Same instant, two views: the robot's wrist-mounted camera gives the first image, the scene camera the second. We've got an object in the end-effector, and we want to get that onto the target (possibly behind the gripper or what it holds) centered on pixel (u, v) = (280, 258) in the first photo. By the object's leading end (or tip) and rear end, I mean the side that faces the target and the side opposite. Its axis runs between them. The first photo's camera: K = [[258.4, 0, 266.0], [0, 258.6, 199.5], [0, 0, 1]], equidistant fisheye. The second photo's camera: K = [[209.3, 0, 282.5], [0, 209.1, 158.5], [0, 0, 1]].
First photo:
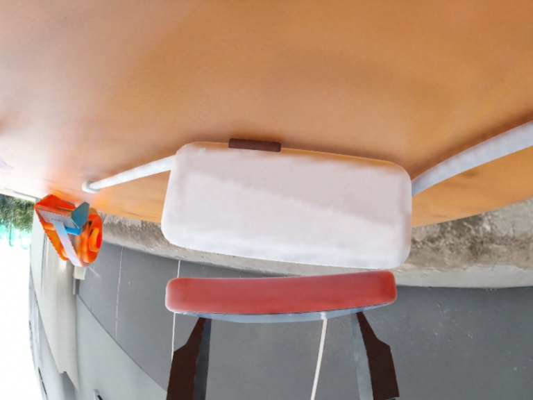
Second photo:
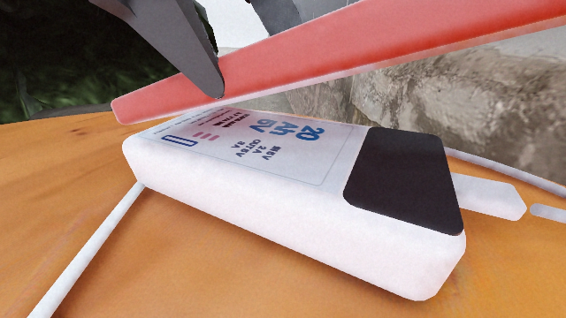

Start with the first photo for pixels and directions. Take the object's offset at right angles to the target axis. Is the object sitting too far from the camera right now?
Yes
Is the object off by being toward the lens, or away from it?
Away from the lens, 22.0 mm.
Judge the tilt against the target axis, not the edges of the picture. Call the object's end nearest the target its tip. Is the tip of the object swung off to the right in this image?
No.
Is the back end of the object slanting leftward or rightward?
It slants rightward.
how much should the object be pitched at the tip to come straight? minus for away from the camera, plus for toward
+16°
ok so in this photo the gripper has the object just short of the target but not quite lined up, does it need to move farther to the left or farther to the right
farther to the left
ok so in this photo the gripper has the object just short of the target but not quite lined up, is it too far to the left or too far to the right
too far to the right
